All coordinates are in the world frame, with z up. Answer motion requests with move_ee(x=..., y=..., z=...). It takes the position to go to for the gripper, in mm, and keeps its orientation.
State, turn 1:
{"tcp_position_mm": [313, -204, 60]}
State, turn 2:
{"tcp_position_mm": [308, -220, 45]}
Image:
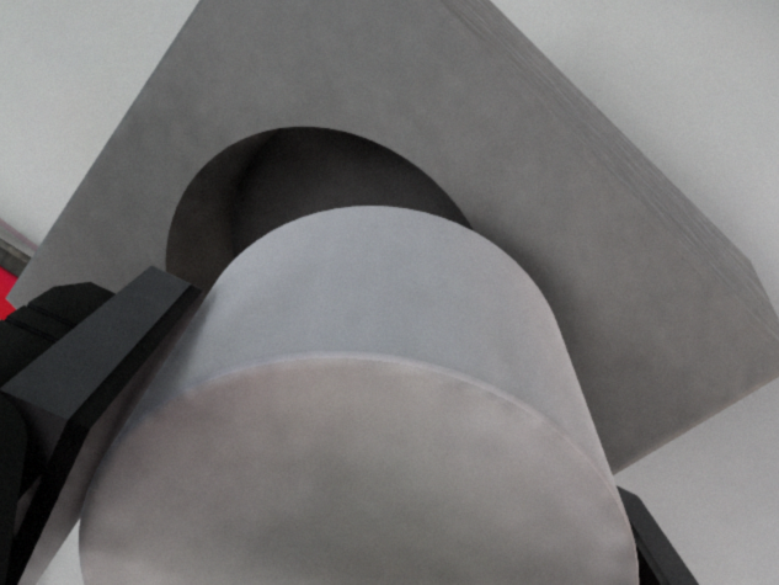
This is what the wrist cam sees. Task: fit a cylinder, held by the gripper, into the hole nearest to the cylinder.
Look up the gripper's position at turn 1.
[313, -204, 60]
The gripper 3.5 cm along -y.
move_ee(x=308, y=-255, z=45)
